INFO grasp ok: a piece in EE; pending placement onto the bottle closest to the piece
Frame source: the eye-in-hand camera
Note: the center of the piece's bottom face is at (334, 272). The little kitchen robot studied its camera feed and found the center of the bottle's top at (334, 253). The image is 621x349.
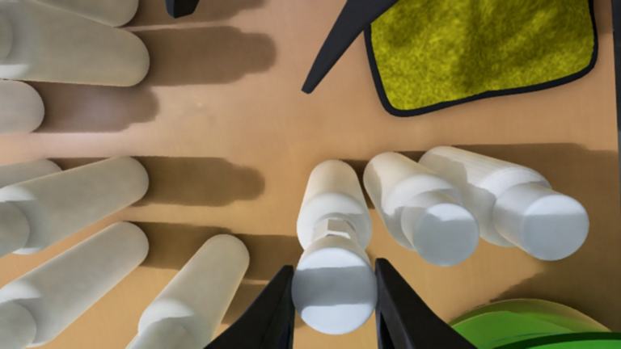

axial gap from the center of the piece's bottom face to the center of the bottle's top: 22.8 mm
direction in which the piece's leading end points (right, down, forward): [0.07, 0.03, 1.00]
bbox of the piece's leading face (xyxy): [298, 235, 371, 309]
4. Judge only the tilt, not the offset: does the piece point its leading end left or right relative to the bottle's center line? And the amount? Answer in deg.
0 degrees
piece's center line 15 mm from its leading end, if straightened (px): (334, 295)
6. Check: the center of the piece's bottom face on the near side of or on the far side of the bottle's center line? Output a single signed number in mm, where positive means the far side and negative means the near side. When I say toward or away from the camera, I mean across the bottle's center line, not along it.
-3.0
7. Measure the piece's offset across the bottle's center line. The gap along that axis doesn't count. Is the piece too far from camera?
No
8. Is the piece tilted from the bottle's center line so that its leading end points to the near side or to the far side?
far side
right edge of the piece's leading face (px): (371, 272)
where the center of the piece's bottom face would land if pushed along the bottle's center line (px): (334, 246)
